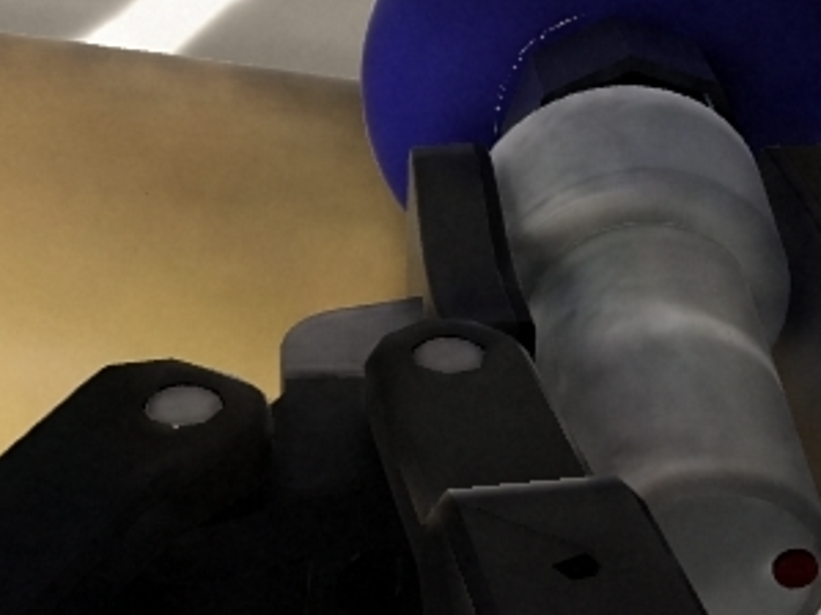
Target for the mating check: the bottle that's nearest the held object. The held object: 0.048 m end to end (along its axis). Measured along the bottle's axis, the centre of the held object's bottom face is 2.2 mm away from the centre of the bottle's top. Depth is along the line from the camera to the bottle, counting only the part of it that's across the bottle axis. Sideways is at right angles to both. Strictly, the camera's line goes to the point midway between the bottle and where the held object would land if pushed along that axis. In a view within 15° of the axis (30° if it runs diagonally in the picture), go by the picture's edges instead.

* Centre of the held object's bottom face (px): (612, 214)
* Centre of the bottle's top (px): (633, 168)
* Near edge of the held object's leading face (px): (565, 94)
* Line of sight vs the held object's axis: 34 deg
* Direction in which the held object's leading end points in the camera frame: [-0.03, -0.45, 0.89]
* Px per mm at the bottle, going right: 10.7
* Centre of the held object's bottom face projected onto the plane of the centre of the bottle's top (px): (609, 204)

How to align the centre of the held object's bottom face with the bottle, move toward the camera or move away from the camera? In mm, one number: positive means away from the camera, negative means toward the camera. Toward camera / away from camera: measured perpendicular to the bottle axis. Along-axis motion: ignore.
-2.6

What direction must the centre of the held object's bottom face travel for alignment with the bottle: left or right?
Right

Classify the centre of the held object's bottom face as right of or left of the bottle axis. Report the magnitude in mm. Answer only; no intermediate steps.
3.3 mm left

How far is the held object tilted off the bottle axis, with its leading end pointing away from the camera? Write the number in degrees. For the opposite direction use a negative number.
-8

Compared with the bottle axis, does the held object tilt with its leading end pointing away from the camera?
No
